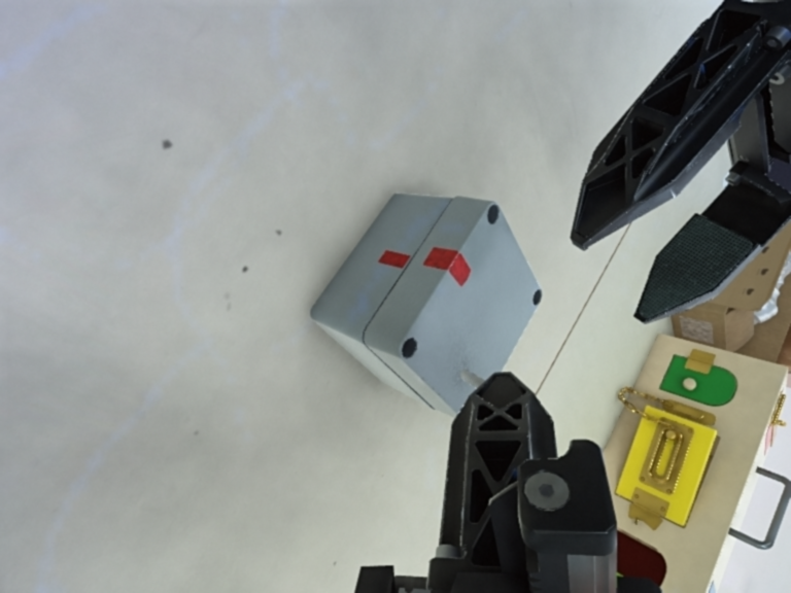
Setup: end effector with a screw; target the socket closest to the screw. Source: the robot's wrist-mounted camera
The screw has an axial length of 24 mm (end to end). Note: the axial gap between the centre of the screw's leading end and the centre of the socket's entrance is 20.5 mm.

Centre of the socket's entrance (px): (409, 348)
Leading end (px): (464, 373)
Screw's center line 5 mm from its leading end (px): (473, 379)
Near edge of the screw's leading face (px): (460, 372)
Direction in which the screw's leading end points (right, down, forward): [-0.54, -0.31, 0.78]
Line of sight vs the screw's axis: 50°
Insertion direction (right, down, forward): [-0.70, -0.22, 0.68]
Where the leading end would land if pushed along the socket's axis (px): (423, 356)
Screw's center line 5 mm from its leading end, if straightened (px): (475, 378)
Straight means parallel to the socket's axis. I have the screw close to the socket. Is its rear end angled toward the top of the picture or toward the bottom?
Bottom
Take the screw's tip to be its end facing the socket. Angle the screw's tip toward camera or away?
toward
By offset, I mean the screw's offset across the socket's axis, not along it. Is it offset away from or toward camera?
Away
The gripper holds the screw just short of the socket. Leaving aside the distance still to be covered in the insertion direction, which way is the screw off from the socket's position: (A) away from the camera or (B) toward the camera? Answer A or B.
A
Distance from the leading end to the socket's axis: 9.7 mm
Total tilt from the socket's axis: 12°
